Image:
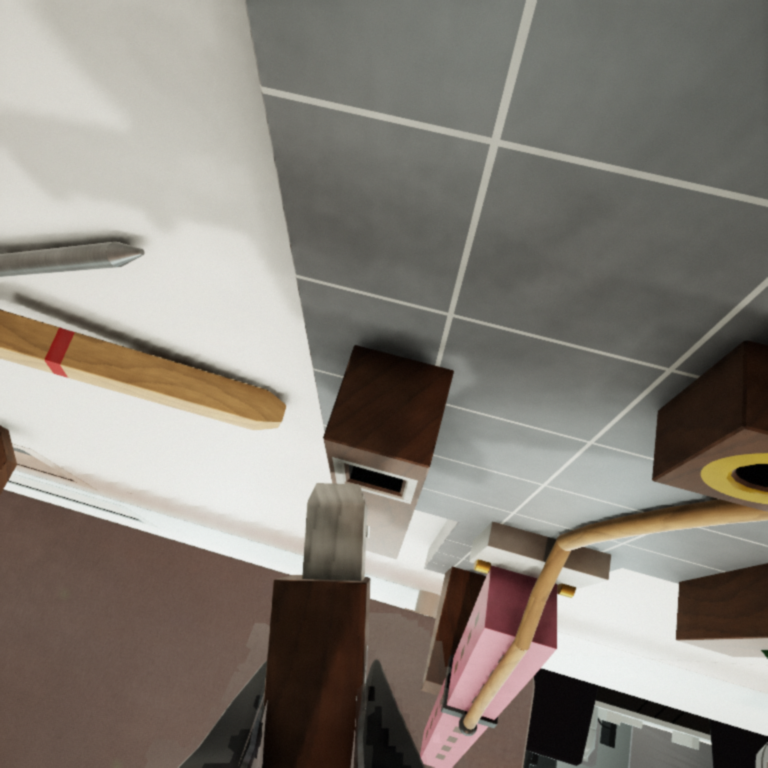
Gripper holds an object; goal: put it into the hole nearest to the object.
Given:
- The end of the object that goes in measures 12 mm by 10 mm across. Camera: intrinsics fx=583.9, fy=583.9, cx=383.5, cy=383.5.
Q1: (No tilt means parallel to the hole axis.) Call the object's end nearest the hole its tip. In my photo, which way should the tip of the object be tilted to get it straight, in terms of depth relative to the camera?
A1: Away from the camera
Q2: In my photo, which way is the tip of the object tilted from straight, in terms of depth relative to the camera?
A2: Toward the camera
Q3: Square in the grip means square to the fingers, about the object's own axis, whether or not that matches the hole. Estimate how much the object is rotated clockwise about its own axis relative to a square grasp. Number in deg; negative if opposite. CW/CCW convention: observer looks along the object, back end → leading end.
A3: 0
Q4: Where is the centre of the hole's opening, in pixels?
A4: (374, 482)
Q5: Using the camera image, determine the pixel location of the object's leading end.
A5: (339, 486)
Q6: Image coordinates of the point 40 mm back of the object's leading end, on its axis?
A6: (326, 732)
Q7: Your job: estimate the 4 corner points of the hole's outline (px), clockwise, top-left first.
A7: (344, 463), (405, 480), (401, 498), (346, 483)
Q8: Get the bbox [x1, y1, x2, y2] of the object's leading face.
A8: [312, 482, 364, 490]
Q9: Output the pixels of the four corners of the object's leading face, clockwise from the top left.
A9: (312, 482), (361, 483), (364, 490), (319, 488)
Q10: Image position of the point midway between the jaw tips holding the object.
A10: (321, 685)
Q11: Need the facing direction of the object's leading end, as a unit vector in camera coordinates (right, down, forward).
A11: [0.03, -0.96, 0.28]
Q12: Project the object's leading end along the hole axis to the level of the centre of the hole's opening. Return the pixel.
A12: (345, 469)
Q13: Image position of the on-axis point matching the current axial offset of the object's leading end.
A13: (369, 498)
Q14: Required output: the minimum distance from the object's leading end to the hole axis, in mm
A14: 6.3 mm
